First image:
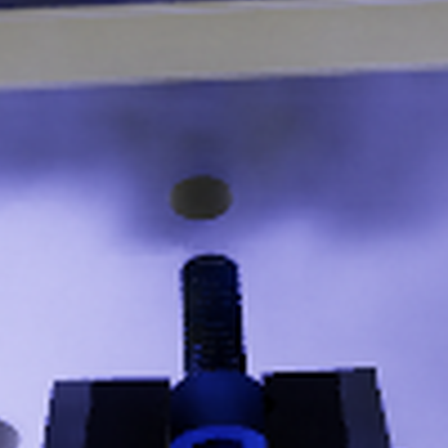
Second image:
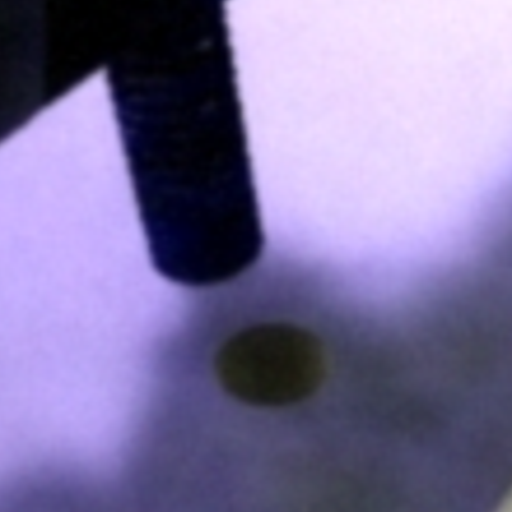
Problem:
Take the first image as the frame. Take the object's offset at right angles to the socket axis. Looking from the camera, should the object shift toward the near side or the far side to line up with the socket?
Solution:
Near side
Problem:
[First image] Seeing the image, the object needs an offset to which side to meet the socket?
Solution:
The left
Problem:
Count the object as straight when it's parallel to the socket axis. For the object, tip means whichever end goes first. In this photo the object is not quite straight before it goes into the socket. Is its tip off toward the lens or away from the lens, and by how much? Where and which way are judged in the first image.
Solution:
Toward the lens, 4°
